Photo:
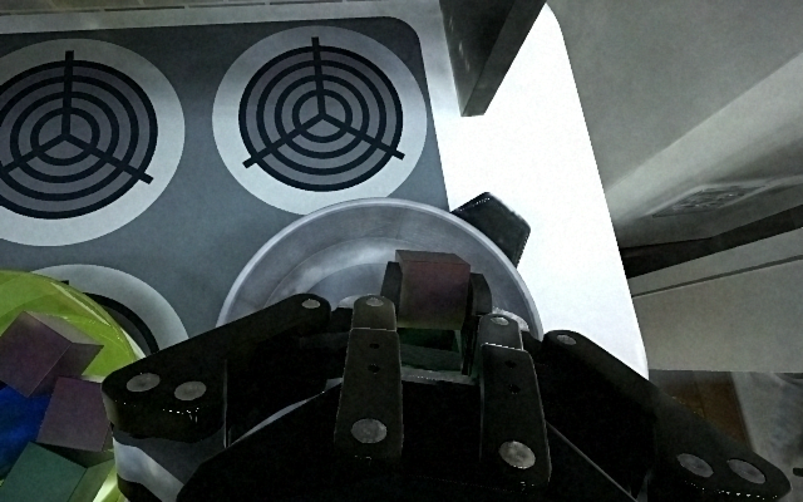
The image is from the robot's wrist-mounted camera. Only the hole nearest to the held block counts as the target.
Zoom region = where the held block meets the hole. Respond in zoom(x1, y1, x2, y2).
zoom(340, 240, 510, 410)
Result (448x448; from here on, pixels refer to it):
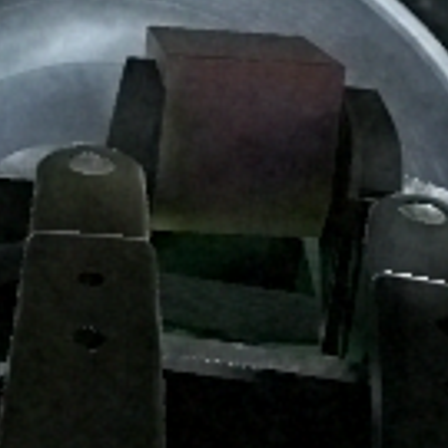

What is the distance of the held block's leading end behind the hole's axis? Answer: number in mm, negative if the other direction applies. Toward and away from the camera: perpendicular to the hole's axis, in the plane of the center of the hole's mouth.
-2

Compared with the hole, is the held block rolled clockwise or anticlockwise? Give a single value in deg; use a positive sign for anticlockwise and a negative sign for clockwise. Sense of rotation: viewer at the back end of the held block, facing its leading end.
10

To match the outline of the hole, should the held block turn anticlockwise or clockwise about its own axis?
clockwise

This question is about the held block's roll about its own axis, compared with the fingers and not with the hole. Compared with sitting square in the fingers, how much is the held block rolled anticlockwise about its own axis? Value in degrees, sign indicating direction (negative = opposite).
10

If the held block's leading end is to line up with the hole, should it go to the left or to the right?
right

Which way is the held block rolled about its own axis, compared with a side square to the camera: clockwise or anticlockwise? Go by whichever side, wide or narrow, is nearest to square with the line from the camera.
anticlockwise

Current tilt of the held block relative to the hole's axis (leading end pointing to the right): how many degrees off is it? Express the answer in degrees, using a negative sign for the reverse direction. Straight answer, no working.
3

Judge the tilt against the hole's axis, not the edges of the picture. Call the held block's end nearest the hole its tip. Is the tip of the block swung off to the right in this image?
Yes.
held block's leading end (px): (224, 207)
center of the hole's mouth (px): (225, 252)
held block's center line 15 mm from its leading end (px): (234, 111)
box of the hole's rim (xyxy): [135, 215, 315, 296]
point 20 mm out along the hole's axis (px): (245, 127)
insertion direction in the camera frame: [-0.14, 0.98, 0.15]
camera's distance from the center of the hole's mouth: 18.8 cm
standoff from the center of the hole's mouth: 8 mm
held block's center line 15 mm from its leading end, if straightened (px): (239, 111)
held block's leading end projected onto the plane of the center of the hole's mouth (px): (216, 256)
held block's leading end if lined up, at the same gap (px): (232, 205)
